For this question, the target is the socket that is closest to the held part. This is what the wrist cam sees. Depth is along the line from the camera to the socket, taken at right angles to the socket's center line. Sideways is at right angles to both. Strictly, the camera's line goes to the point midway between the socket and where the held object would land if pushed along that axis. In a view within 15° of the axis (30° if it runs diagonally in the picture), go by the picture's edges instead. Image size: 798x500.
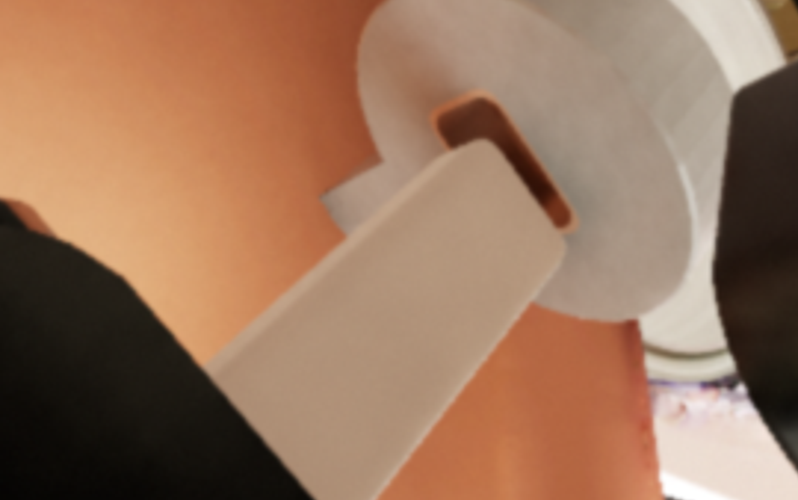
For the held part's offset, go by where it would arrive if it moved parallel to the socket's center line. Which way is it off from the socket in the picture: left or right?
Right
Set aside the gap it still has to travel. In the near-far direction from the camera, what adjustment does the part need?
Move it nearer the camera.
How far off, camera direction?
1.9 mm too far from the camera.
